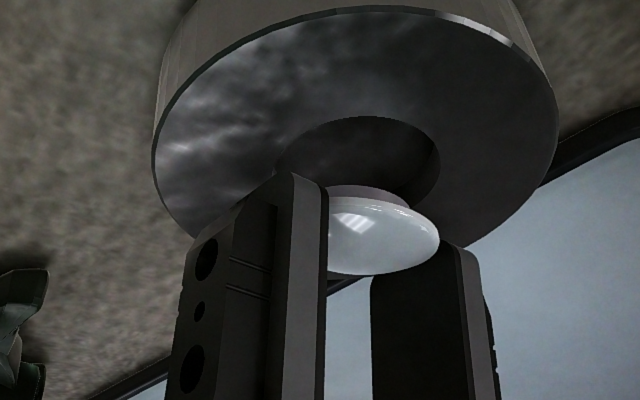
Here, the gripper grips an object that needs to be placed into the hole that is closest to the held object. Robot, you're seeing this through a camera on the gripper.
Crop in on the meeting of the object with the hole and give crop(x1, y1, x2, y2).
crop(220, 30, 500, 310)
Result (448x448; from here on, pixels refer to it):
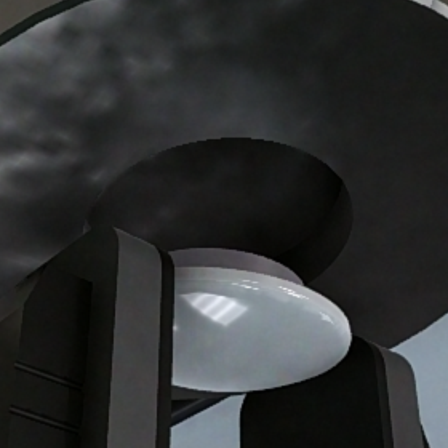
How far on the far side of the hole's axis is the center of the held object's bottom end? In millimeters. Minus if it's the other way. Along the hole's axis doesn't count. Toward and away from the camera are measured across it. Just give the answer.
3.5
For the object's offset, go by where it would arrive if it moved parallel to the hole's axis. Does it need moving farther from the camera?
No.
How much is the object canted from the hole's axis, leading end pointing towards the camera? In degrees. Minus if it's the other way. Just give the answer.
11
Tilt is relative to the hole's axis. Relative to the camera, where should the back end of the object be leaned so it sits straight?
Toward the camera
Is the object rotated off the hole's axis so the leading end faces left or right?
Right
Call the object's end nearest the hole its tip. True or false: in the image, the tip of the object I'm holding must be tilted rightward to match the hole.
False
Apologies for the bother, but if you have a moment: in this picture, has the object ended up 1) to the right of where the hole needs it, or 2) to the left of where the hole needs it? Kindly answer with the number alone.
2
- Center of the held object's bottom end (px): (218, 287)
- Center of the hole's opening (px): (218, 235)
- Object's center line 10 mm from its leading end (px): (211, 371)
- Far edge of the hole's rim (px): (228, 312)
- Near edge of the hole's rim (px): (205, 140)
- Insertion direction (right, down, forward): [-0.08, -0.79, 0.61]
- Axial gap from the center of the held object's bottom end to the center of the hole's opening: 4.7 mm
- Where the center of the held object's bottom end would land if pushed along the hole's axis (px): (213, 255)
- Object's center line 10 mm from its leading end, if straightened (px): (228, 362)
